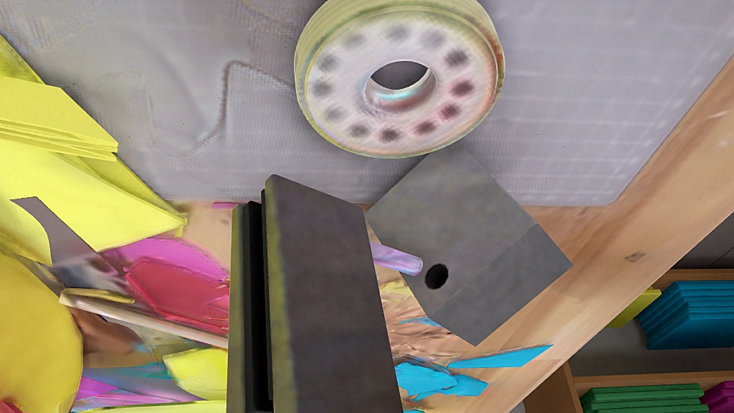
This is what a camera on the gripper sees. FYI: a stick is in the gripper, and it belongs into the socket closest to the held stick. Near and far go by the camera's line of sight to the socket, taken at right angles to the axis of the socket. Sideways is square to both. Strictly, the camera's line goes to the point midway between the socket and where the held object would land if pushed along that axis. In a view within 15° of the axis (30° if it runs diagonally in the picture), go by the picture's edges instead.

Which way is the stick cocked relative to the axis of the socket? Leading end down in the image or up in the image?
up
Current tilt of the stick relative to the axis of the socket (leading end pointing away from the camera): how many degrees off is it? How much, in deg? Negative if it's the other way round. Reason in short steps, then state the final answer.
Leading end at (416,266)
10 mm back along its center line: (393,259)
If it were straight, that would be at (399,254)
The difference has a component of 2.2 px away from the camera
At about 2.55 px/mm, that's 2.2 / 2.55 = 0.9 mm
Its tail end leans asin(0.9 / 10) = 5° that way, so its leading end points towards the camera
So: -5
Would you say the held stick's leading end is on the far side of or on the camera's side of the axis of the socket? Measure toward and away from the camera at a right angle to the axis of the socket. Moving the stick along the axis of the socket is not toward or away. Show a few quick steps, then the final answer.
Leading end at (416,266), socket at (436,276)
Gap along the axis ≈ 6.8 mm
Pushed straight in, it lands at (427,274)
Its miss has a component of 8.7 px away from the camera
Scale that way ≈ 2.56 px/mm
Offset = 8.7 / 2.56 = 3.4 mm
So: far side
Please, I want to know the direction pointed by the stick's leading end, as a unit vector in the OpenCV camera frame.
[0.73, 0.29, 0.62]
